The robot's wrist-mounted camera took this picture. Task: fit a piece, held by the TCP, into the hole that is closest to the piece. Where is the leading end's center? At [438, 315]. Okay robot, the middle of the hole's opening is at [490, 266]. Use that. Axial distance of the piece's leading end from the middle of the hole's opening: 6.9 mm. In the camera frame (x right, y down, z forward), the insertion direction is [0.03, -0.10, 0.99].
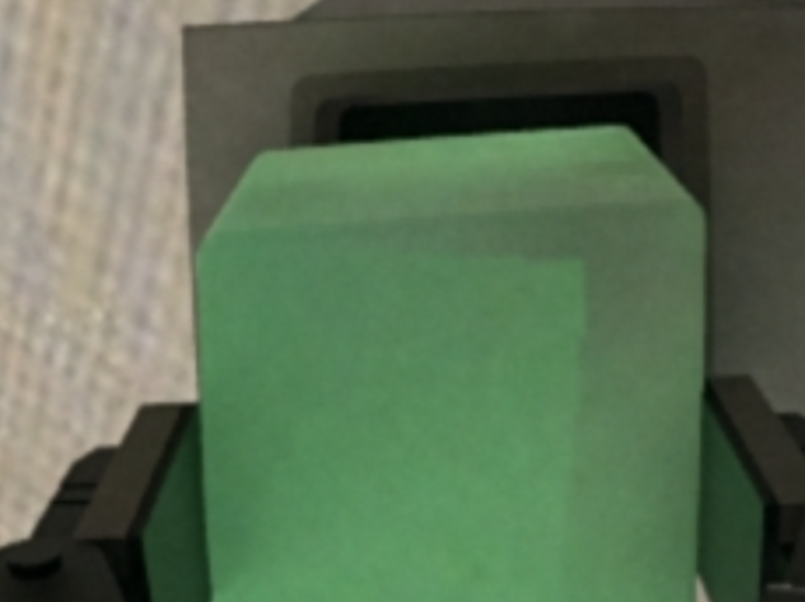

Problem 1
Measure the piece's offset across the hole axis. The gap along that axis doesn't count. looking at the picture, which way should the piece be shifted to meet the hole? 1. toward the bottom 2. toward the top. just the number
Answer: 2
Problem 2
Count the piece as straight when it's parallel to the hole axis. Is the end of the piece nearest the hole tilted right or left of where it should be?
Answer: left
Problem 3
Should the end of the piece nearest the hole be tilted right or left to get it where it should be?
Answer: right
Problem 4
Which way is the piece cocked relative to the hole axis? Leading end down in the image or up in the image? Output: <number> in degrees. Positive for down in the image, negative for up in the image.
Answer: -11
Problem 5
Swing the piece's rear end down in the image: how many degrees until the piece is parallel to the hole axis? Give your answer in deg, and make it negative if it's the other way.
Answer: -11
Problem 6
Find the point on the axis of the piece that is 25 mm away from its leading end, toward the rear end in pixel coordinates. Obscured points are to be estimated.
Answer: [442, 375]
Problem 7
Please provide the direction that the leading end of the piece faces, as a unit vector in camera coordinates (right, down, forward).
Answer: [-0.04, -0.29, 0.96]
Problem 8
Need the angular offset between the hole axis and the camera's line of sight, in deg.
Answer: 4°
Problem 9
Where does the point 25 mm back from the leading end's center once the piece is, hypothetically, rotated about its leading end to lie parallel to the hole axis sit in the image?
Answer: [428, 337]
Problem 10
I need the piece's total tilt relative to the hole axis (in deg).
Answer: 12°
